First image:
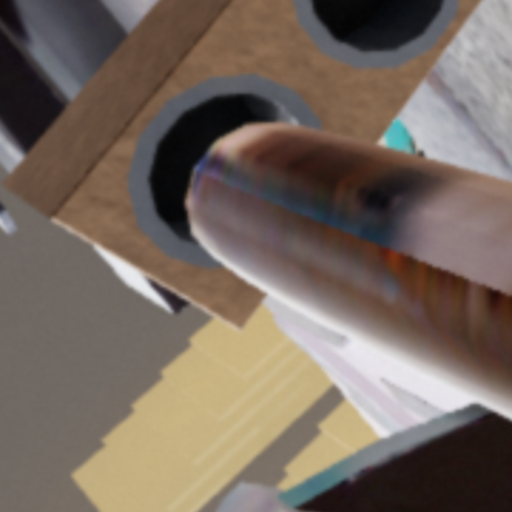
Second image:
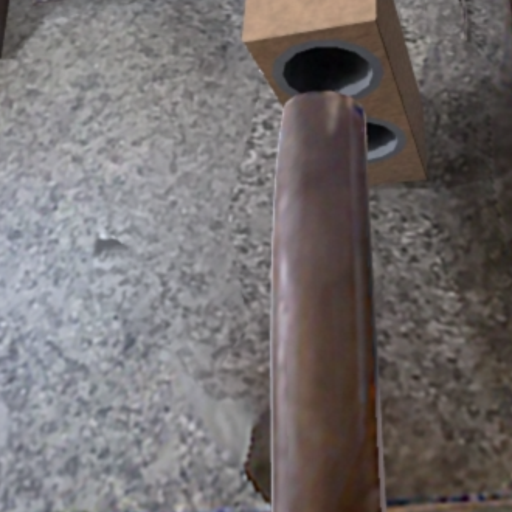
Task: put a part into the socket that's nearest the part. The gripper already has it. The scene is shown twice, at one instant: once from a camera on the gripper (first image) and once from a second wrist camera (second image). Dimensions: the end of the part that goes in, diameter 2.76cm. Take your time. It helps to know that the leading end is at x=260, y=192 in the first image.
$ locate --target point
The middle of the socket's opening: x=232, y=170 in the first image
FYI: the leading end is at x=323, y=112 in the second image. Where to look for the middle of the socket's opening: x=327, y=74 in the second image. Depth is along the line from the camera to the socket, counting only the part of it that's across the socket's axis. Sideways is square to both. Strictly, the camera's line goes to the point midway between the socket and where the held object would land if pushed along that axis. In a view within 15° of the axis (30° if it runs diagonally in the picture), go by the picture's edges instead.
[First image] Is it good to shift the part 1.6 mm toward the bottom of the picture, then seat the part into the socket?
No. That move goes the wrong way. Shift the part 1.6 mm toward the top of the picture. Then push it straight in.
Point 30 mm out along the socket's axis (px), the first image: x=294, y=197
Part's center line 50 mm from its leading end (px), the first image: x=380, y=243
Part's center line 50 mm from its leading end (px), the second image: x=321, y=266
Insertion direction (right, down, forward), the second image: [0.03, -0.86, 0.50]
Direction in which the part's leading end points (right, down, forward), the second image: [0.02, -0.87, 0.50]
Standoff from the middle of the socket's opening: 15.5 mm
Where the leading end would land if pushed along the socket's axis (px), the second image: x=324, y=71
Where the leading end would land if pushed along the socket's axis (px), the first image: x=229, y=179
